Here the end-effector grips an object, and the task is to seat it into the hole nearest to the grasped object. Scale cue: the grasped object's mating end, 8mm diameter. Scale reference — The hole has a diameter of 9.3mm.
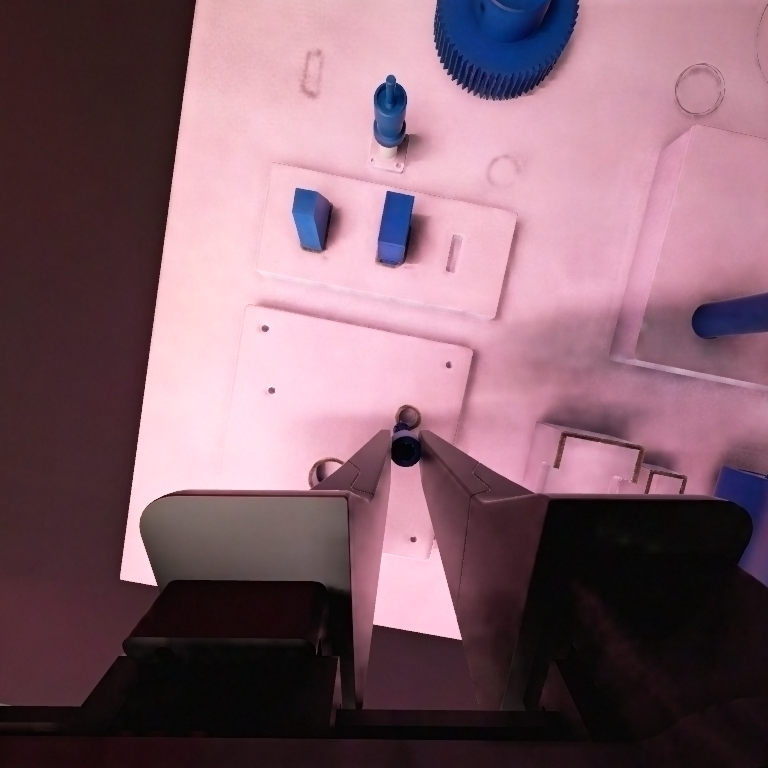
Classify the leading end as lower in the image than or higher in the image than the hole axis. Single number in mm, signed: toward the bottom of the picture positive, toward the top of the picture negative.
5.8
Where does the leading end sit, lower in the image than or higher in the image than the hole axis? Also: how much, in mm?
5.8 mm lower
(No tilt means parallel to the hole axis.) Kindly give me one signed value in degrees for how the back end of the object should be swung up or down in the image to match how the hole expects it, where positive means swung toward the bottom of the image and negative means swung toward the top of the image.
-3.5°
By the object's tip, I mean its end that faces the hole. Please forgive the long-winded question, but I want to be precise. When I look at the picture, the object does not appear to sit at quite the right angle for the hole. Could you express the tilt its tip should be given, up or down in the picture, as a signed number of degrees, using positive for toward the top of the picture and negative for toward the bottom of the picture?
-3.5°
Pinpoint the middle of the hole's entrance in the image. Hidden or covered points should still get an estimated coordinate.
(408, 417)
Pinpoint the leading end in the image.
(401, 430)
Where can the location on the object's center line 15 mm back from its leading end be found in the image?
(403, 440)
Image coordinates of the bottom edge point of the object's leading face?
(401, 438)
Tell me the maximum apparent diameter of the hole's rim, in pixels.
19
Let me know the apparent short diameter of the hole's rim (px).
19
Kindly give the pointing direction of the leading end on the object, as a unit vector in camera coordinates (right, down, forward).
[0.00, -0.13, 0.99]
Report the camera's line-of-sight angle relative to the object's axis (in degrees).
17.4
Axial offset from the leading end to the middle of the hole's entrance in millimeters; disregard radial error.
Can't tell exactly from nearly end-on: roughly 0 to 7 mm. A look from the side would settle it.
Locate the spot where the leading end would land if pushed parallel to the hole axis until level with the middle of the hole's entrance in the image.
(401, 429)
